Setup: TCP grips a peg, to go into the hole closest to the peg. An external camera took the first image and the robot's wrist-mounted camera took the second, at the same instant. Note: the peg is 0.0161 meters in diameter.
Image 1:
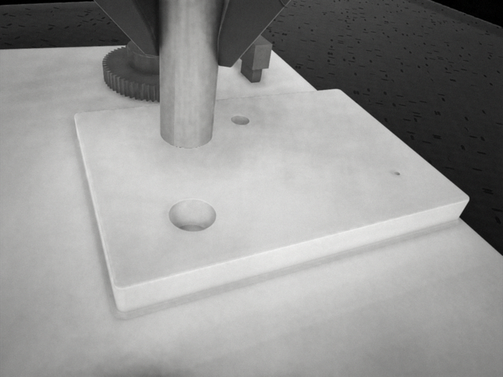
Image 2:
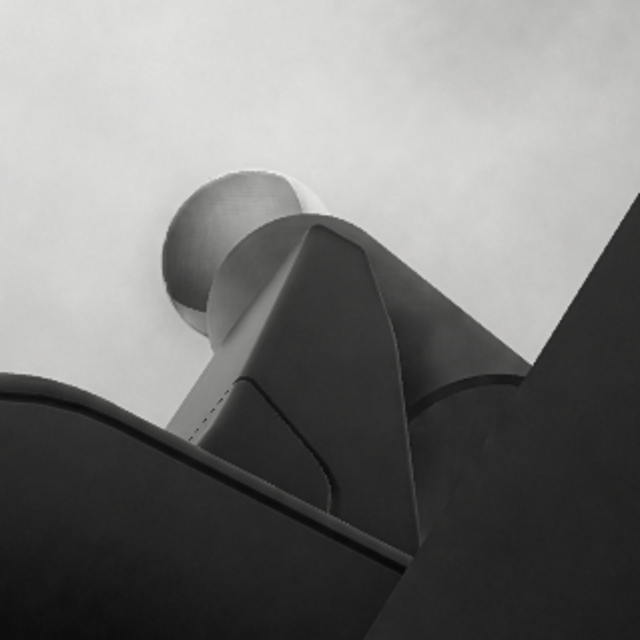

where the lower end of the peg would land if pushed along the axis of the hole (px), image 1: [183, 211]
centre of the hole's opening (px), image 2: [250, 258]
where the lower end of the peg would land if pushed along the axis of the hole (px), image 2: [225, 235]
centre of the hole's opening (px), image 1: [192, 214]
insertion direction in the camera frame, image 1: [-0.13, 0.77, 0.63]
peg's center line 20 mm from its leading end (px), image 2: [366, 377]
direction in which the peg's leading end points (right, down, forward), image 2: [-0.21, -0.17, 0.96]
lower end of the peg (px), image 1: [186, 134]
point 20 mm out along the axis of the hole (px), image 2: [297, 303]
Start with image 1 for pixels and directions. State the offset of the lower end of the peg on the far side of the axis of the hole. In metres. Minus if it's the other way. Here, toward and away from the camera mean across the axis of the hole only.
0.0012
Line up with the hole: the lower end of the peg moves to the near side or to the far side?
near side
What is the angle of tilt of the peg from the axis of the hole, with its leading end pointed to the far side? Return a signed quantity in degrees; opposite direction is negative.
1.0
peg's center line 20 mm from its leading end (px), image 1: [188, 74]
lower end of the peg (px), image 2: [304, 311]
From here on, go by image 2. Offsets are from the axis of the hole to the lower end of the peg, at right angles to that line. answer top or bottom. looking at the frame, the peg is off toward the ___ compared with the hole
top
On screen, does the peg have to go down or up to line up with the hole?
Down
